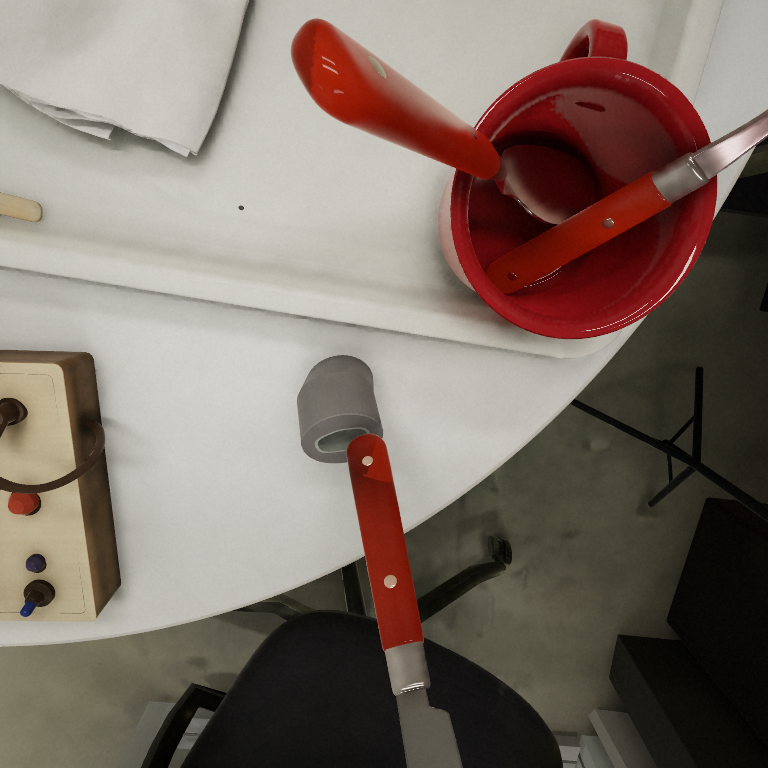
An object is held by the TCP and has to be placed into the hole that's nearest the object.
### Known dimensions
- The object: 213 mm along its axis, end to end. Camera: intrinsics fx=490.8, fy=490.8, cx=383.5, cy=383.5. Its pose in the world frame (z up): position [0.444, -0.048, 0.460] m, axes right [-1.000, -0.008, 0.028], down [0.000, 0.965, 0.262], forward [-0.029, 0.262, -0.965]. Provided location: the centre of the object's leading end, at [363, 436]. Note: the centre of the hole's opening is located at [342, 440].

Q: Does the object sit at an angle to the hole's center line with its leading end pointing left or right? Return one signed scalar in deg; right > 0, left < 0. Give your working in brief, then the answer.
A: Leading end at [363, 436]
50 mm back along its center line: [383, 541]
If it were straight, that would be at [385, 541]
The difference has a component of 1.8 px left
At about 2.63 px/mm, that's 1.8 / 2.63 = 0.7 mm
Its tail end leans asin(0.7 / 50) = 1° that way, so its leading end points right
Answer: 1
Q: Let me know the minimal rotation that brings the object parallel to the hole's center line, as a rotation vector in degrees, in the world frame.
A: [0, -1, 0]
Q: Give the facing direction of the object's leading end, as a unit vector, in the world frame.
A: [0.16, -0.54, -0.83]
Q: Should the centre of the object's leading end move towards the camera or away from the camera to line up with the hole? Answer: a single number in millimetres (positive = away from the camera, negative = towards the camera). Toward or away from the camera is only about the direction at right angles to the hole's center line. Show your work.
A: Leading end at [363, 436], hole at [342, 440]
Gap along the axis ≈ 4.3 mm
Pushed straight in, it lands at [362, 428]
Its miss has a component of 7.9 px towards the camera
Scale that way ≈ 1.28 px/mm
Offset = 7.9 / 1.28 = 6.2 mm
Answer: 6.2
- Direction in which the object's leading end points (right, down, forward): [-0.18, -0.73, 0.65]
